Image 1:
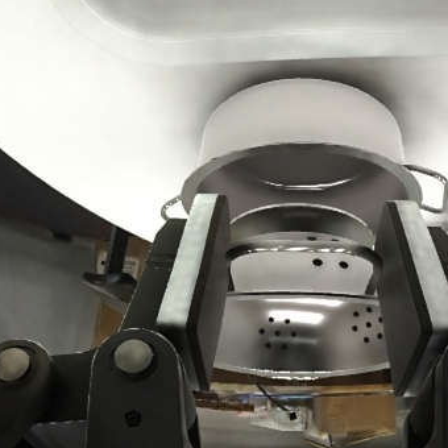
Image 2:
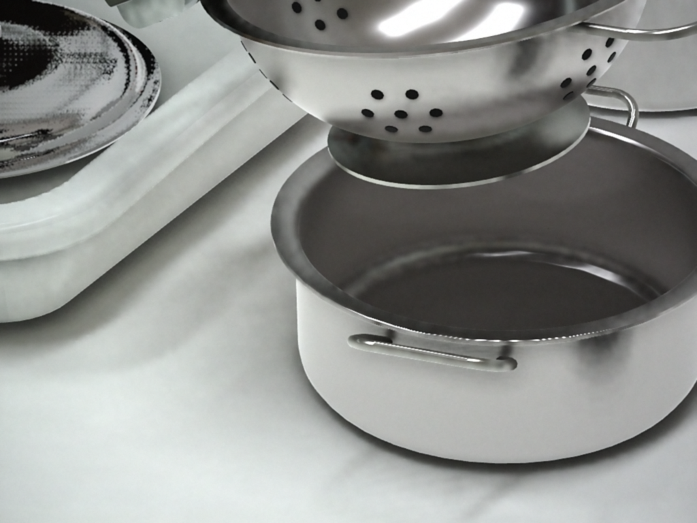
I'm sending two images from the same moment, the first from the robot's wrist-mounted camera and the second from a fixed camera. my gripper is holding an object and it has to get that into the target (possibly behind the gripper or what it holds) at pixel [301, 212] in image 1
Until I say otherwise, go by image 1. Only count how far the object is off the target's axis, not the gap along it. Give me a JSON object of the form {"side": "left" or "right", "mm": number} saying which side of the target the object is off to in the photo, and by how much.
{"side": "left", "mm": 1}

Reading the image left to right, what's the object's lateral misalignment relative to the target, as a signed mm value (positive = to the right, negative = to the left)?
-1 mm

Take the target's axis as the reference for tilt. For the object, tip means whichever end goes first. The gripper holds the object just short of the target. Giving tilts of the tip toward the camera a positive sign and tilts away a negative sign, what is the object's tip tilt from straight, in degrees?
-7°

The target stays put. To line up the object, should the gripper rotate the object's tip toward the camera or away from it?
Rotate the tip 7° toward the camera.

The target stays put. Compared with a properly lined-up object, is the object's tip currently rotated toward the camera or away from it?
The tip is rotated 7° away from the camera.

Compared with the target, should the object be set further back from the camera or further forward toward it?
Further back

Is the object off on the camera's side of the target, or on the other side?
the camera's side
